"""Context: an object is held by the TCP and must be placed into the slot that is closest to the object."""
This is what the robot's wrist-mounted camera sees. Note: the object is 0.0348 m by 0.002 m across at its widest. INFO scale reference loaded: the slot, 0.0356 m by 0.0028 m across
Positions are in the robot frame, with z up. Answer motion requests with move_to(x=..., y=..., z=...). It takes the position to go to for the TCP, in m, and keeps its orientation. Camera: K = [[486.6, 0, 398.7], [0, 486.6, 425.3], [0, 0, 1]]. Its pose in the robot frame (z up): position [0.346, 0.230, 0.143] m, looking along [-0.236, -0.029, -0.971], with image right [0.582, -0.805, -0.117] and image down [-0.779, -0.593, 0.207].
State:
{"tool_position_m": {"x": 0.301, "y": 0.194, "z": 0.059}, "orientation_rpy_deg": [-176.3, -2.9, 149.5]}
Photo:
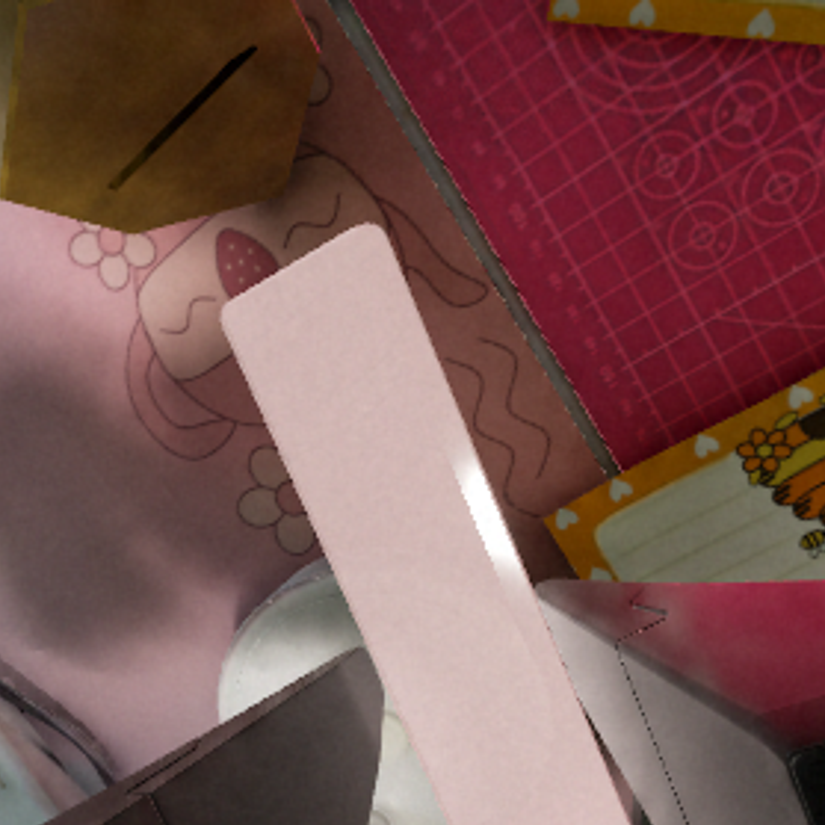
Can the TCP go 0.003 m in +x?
move_to(x=0.304, y=0.194, z=0.059)
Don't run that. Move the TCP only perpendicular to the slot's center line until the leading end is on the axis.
move_to(x=0.300, y=0.194, z=0.054)
